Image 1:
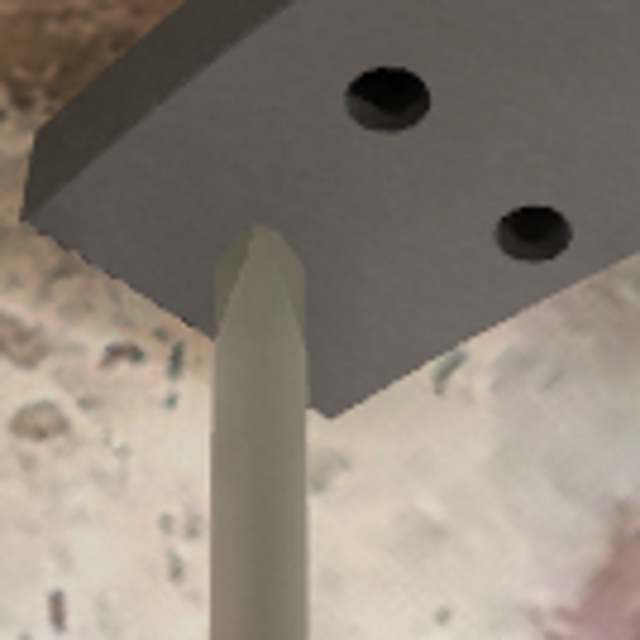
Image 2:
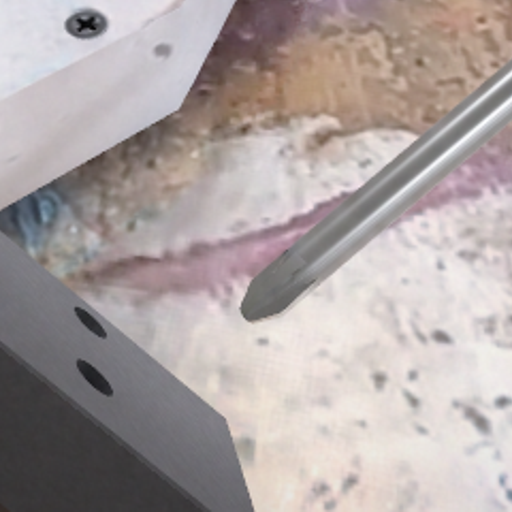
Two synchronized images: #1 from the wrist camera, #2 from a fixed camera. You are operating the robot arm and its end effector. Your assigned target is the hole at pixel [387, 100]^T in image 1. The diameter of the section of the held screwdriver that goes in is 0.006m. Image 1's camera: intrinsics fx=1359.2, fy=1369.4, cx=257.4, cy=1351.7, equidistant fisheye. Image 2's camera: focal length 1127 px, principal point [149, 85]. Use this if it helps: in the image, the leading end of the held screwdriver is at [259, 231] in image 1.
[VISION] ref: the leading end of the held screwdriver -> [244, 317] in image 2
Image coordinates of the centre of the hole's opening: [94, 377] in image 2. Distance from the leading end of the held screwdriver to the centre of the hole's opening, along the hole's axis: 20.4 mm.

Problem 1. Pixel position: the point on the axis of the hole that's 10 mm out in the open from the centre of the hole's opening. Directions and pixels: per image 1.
[396, 165]

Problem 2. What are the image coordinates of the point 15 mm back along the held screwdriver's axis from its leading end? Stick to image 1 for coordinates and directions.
[259, 407]

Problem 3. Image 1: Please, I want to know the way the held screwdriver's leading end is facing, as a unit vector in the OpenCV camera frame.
[0.00, -0.99, -0.14]

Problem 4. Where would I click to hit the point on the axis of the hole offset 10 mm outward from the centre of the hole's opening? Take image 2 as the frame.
[145, 322]

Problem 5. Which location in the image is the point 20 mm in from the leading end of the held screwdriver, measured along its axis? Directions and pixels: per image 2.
[364, 215]

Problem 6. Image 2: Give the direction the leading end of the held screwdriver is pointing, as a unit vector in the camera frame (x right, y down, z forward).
[-0.77, 0.62, -0.12]

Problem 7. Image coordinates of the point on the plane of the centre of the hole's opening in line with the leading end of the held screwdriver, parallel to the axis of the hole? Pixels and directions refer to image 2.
[133, 434]

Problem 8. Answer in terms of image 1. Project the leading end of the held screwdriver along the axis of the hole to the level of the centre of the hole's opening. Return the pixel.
[257, 88]

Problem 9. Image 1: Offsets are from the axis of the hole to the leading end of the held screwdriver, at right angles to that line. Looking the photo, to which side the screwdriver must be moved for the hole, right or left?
Right

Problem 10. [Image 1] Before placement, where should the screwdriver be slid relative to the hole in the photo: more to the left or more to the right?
It should be slid more to the right.

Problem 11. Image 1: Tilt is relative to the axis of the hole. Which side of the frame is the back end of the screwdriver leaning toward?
Left

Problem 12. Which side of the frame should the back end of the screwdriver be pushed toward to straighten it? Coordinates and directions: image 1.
Right

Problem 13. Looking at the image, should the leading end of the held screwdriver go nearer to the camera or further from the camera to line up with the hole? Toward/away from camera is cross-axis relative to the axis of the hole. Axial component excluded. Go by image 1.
further

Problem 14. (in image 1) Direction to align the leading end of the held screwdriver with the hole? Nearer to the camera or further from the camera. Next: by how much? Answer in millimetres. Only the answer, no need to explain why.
1.8 mm further

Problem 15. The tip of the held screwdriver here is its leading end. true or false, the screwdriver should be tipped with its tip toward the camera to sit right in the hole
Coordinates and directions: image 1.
false

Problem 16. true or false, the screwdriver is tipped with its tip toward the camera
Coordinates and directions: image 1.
true

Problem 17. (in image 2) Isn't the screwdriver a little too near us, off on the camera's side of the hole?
Yes
